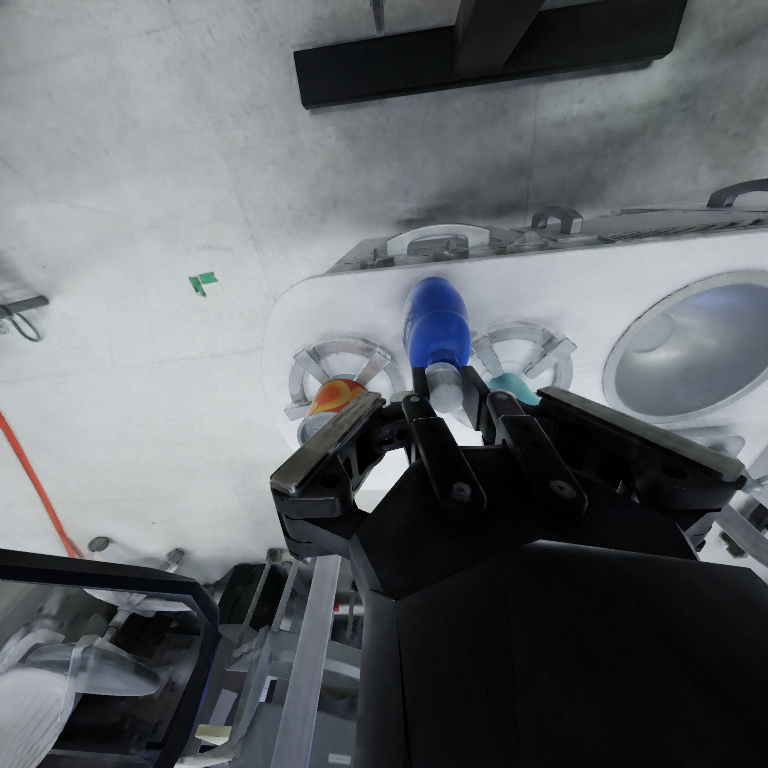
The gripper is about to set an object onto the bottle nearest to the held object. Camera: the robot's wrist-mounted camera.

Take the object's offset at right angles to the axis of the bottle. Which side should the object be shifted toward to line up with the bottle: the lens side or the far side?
the lens side
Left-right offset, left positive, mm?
3.7 mm
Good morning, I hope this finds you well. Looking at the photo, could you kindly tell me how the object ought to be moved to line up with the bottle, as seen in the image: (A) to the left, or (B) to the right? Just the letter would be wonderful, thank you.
B
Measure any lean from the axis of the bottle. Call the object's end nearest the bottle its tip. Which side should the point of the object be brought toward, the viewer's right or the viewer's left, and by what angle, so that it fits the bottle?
The viewer's right, 3°
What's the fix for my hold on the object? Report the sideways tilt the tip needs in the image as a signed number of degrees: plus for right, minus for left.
3°
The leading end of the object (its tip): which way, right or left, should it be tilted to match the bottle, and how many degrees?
Right, 3°
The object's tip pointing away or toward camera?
away
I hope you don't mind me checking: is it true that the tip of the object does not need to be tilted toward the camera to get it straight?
No
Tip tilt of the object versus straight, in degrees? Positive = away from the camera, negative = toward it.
+5°
